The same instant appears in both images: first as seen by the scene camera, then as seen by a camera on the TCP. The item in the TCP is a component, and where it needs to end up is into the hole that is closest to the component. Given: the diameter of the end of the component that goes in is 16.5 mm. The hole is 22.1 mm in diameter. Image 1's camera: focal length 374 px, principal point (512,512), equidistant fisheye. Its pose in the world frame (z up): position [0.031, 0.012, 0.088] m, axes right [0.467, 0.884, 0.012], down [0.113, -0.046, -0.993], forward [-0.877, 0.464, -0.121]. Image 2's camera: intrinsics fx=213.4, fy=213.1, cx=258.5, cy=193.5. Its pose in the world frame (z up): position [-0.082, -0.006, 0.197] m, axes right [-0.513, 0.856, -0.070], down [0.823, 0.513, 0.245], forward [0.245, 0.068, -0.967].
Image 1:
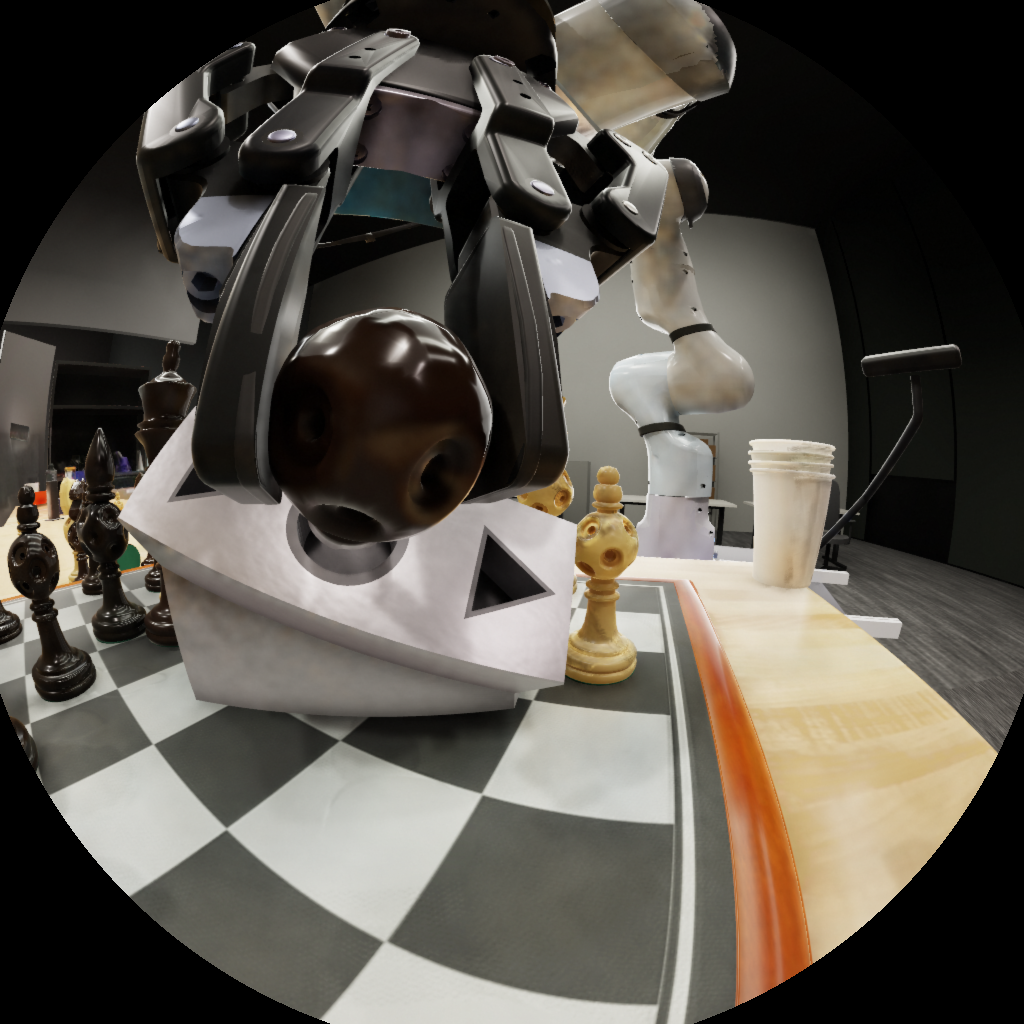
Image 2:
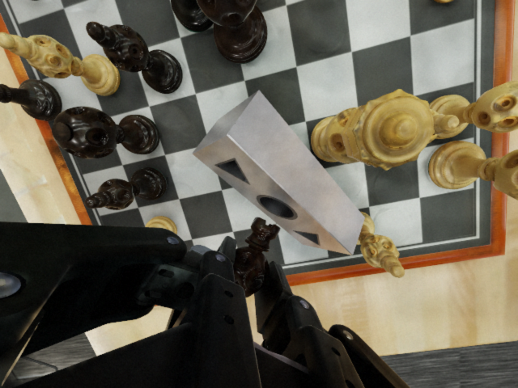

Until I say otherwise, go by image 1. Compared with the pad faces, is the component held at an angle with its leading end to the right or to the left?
Left
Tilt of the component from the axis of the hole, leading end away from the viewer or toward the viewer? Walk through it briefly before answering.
If it were straight, the component would be seen about 29° from end-on
It's seen about 20° from end-on
Its tail end leans 29 - 20 = 9° toward the viewer, so its leading end points away from the viewer
=> Away
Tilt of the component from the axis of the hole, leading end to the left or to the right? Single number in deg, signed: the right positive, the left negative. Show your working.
Leading end at (348,509)
30 mm back along its center line: (380,425)
If it were straight, that would be at (358,389)
The difference has a component of 24.9 px to the right
At about 8.2 px/mm, that's 24.9 / 8.2 = 3.0 mm
Its tail end leans asin(3.0 / 30) = 6° that way, so its leading end points to the left
=> -6
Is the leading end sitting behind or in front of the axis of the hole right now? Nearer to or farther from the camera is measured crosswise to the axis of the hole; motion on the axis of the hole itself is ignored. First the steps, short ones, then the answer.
Image 1: leading end at (348,509), hole at (348,525)
Image 2: leading end at (268,221), hole at (276,207)
Let g be the gap along the axis, d the offset away from image 1's camera, and s the offset to the right in image 1
s ≈ 0.0 mm
In image 1 it looks 2.8 mm out along the axis: 0.45 g + 0.89 d = 2.8
In image 2 it looks 9.6 mm out along the axis: 0.94 g - 0.33 d + 0.09 s = 9.6
Solving: g = 9.6 mm, d = -1.7 mm
=> In front
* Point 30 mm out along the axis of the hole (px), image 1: (354,430)
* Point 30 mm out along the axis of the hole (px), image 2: (252,253)
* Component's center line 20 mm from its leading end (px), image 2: (253,254)
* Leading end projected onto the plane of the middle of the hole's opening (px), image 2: (275,208)
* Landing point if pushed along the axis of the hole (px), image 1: (347,532)
